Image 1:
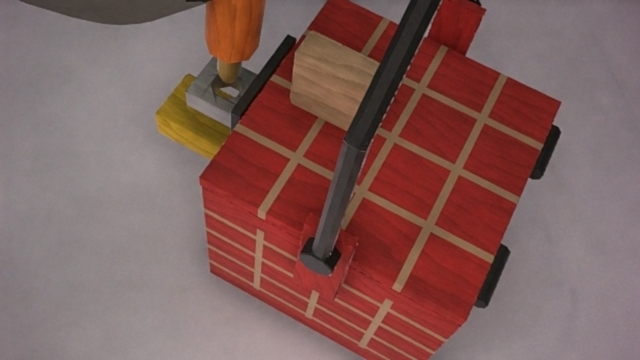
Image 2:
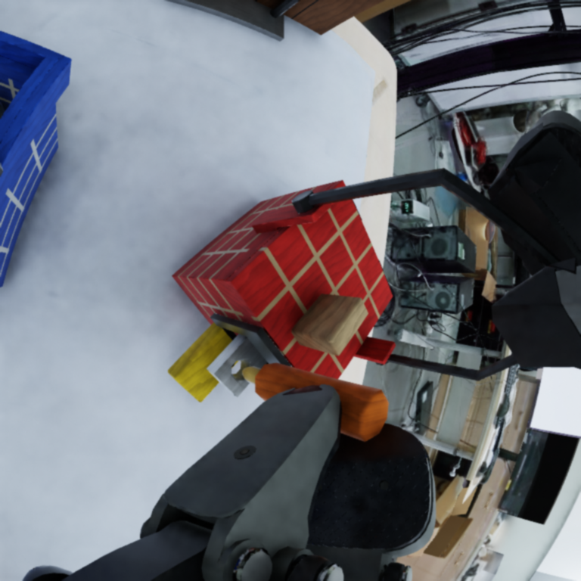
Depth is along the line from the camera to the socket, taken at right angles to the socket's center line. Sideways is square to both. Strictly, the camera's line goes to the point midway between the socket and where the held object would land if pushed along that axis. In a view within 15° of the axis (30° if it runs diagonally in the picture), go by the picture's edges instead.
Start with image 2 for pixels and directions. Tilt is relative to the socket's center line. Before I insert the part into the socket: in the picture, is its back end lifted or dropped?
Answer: Lifted
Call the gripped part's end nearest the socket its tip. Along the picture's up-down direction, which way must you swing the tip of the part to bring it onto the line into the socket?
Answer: Upward
